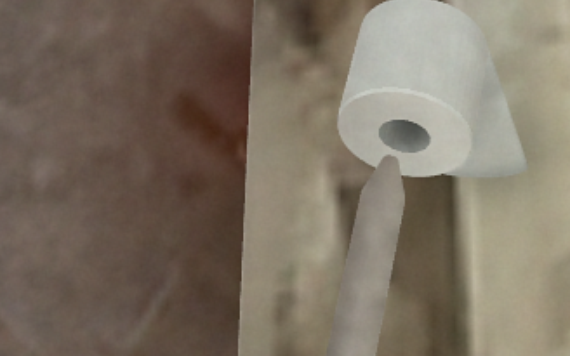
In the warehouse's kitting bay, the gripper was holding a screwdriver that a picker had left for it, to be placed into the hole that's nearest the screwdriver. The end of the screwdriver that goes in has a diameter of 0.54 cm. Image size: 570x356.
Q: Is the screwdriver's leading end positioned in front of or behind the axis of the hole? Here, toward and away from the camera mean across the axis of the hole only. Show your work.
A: Leading end at (391, 156), hole at (404, 136)
Gap along the axis ≈ 10.1 mm
Pushed straight in, it lands at (404, 94)
Its miss has a component of 41.0 px toward the viewer
Scale that way ≈ 4.67 px/mm
Offset = 41.0 / 4.67 = 8.8 mm
Answer: In front
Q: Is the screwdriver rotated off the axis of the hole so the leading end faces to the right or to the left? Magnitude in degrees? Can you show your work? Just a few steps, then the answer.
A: Leading end at (391, 156)
20 mm back along its center line: (362, 295)
If it were straight, that would be at (361, 295)
The difference has a component of 1.3 px to the right
At about 8.82 px/mm, that's 1.3 / 8.82 = 0.1 mm
Its back end leans asin(0.1 / 20) = 0° that way
Answer: 0°
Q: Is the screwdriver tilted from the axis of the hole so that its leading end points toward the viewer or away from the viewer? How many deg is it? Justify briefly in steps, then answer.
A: Leading end at (391, 156)
20 mm back along its center line: (362, 295)
If it were straight, that would be at (361, 295)
The difference has a component of 0.0 px toward the viewer
At about 4.15 px/mm, that's 0.0 / 4.15 = 0.0 mm
Its back end leans asin(0.0 / 20) = 0° that way
Answer: 0°
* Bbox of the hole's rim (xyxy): [378, 119, 430, 152]
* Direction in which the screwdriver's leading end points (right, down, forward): [0.10, -0.85, 0.52]
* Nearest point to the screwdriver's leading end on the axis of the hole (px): (391, 197)
